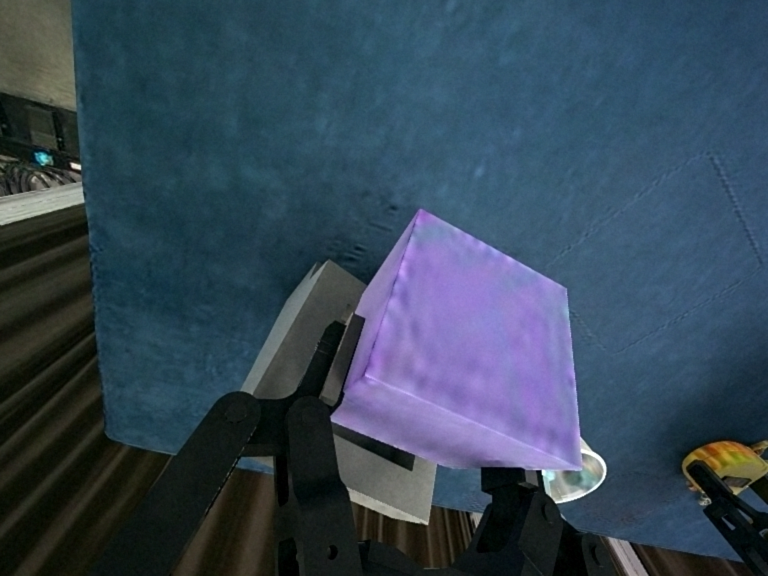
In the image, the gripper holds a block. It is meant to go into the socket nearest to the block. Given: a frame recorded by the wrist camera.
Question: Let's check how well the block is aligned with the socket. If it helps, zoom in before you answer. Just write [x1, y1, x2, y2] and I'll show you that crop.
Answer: [240, 186, 630, 576]
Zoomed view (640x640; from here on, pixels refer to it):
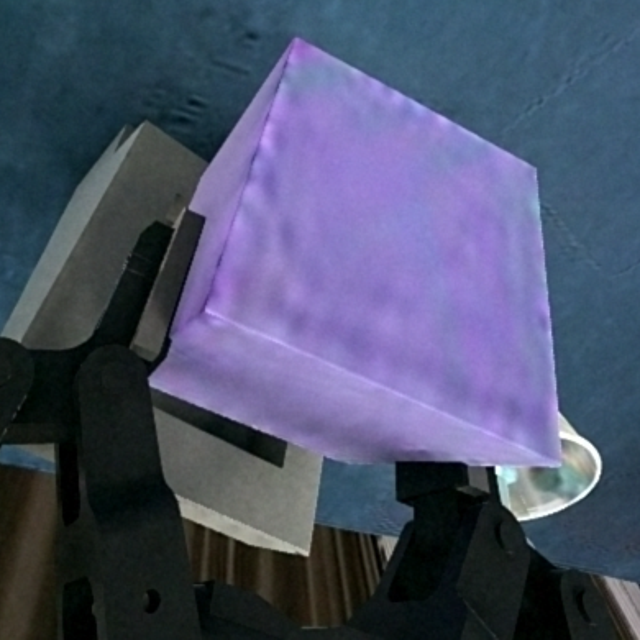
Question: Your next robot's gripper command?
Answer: Tilt the block's back end 5 degrees down in the image and 13 degrees farther from the camera, pivoting on its leading end. Shift the block 0.7 mm farther from the camera. Then push it straight in.
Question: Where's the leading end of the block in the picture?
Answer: (265, 307)
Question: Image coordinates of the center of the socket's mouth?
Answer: (226, 322)
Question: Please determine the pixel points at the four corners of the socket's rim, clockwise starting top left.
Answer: (176, 191), (317, 284), (282, 470), (93, 377)
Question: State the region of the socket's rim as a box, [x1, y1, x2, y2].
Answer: [93, 191, 317, 470]
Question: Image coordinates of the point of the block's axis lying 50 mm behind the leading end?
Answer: (350, 257)
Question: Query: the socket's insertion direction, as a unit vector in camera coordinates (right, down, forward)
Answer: [-0.57, 0.41, 0.71]
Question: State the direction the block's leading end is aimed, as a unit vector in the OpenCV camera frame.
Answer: [-0.36, 0.47, 0.81]
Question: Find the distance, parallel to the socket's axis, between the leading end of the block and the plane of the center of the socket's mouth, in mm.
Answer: 23.7 mm
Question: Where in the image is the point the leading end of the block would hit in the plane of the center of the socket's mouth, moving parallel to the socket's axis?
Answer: (224, 322)
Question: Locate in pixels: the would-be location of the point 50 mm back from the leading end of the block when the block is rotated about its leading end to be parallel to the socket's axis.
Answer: (388, 265)
